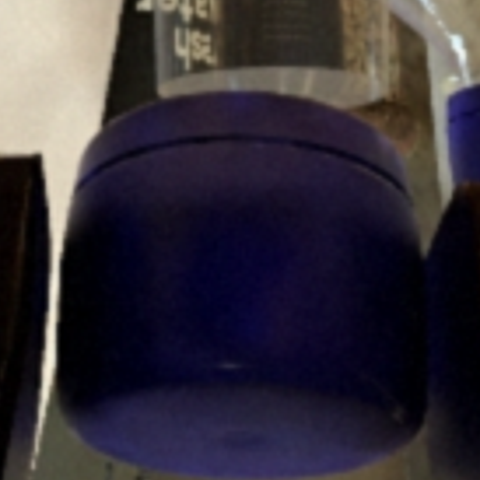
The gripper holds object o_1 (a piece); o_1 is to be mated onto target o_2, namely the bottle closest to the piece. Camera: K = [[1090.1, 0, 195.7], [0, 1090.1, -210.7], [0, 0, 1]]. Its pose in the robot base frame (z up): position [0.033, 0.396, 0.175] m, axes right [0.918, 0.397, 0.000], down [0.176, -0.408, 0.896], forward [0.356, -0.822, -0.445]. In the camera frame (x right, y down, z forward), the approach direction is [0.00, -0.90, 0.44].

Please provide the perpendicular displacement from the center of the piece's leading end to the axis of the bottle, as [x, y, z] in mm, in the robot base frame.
[4.3, -1.7, 0.0]

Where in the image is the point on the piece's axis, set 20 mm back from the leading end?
(240, 411)

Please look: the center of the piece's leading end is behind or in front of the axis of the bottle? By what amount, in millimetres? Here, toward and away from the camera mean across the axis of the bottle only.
in front, 3.5 mm

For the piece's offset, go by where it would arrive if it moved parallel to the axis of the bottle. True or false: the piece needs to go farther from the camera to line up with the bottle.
True

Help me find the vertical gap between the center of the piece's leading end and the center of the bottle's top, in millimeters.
7.6 mm

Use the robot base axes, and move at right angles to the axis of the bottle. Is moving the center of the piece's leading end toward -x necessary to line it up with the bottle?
no

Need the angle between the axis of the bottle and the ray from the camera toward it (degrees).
79°

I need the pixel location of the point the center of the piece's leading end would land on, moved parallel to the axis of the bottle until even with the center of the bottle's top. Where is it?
(239, 86)

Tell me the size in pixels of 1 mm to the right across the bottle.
10.3

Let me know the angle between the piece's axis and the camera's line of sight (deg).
64°

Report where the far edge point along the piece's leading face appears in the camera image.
(243, 239)

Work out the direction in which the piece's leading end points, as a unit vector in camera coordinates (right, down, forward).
[0.03, -0.70, 0.71]

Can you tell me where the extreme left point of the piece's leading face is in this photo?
(79, 169)

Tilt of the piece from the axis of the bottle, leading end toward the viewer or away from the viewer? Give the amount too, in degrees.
away, 19°

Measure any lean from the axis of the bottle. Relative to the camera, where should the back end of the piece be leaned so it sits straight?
Away from the camera

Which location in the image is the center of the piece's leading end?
(241, 170)
